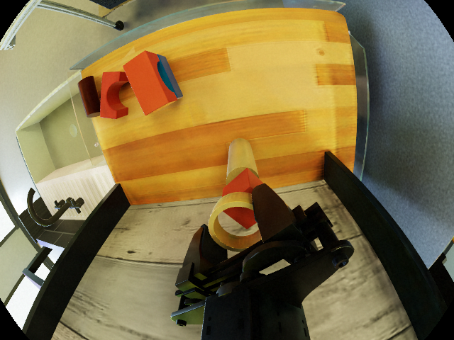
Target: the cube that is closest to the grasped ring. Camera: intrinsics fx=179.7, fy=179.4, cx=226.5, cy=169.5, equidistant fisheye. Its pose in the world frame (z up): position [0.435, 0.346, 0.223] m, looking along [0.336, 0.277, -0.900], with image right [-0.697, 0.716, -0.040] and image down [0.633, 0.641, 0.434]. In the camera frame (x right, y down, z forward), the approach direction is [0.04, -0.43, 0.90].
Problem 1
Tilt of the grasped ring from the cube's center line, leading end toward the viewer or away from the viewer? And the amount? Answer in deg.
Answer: 10° away
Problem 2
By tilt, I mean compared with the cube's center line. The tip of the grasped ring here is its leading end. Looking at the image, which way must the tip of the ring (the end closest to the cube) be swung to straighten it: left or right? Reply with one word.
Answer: left
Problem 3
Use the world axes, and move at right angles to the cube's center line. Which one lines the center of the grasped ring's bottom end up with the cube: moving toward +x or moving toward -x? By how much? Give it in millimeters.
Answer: 6 mm -x
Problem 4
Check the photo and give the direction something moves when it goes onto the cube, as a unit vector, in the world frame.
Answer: [0.00, 0.00, -1.00]
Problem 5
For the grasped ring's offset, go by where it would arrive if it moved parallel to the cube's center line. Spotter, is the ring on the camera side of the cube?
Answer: No
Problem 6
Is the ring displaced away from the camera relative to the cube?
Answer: Yes
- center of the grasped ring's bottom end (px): (240, 217)
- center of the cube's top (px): (248, 210)
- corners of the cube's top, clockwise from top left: (220, 210), (250, 186), (276, 209), (247, 230)
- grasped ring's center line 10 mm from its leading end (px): (239, 225)
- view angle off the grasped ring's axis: 32°
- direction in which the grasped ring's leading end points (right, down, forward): [0.14, -0.28, 0.95]
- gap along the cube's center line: 6 mm
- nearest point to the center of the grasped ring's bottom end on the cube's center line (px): (248, 215)
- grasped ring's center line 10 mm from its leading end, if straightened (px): (240, 227)
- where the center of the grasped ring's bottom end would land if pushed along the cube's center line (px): (240, 212)
